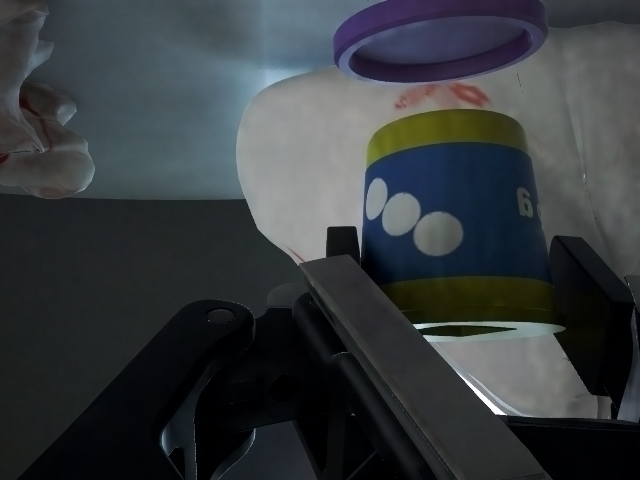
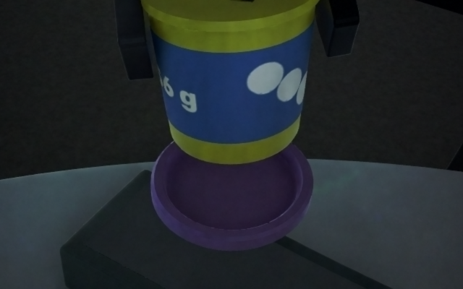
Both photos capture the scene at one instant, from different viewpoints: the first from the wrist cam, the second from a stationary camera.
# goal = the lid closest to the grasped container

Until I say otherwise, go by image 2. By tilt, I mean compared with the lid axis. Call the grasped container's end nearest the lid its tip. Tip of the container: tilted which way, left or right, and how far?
4° to the right

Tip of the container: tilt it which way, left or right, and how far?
4° to the left

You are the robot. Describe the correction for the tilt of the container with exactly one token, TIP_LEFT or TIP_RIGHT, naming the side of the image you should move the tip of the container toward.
TIP_LEFT

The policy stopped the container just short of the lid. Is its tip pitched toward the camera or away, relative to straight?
Its tip is pitched toward the camera.
